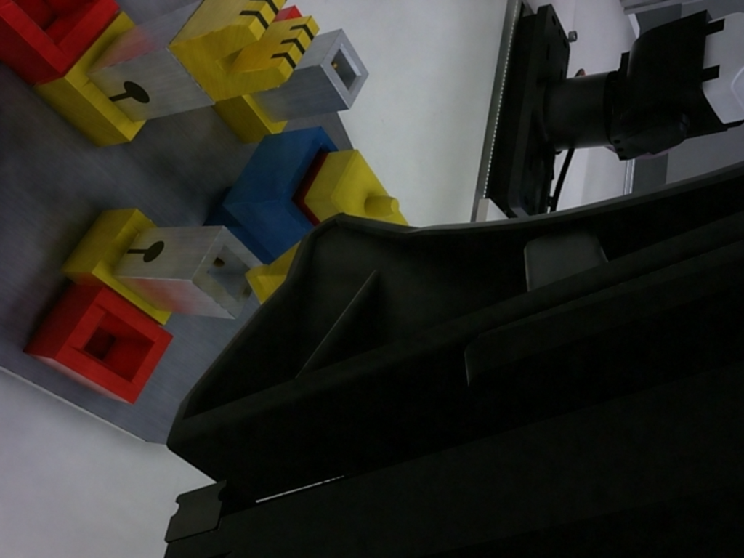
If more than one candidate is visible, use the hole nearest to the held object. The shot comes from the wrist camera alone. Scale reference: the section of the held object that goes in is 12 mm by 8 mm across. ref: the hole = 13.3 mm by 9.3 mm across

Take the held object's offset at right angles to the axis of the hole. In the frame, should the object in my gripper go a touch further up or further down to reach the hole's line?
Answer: up

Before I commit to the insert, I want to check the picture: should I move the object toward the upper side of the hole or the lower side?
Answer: Move it toward the upper side in the picture.

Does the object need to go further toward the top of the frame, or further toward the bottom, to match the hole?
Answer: Further toward the top

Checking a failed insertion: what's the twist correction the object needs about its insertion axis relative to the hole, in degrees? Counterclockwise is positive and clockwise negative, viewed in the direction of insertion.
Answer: 21°

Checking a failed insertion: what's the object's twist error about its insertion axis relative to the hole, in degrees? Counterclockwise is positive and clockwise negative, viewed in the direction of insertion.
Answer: -21°

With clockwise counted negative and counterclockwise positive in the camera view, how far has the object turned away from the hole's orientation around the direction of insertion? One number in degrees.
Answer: -21°

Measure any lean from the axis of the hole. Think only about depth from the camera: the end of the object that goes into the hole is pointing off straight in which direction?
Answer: Away from the camera

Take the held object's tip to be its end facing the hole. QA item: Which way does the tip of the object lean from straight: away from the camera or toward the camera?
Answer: The tip leans 7° away from the camera.

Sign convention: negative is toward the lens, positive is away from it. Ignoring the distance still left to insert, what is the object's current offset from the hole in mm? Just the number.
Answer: 8

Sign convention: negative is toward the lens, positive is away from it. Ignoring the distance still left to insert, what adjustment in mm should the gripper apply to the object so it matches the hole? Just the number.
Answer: -8

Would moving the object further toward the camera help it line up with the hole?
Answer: Yes
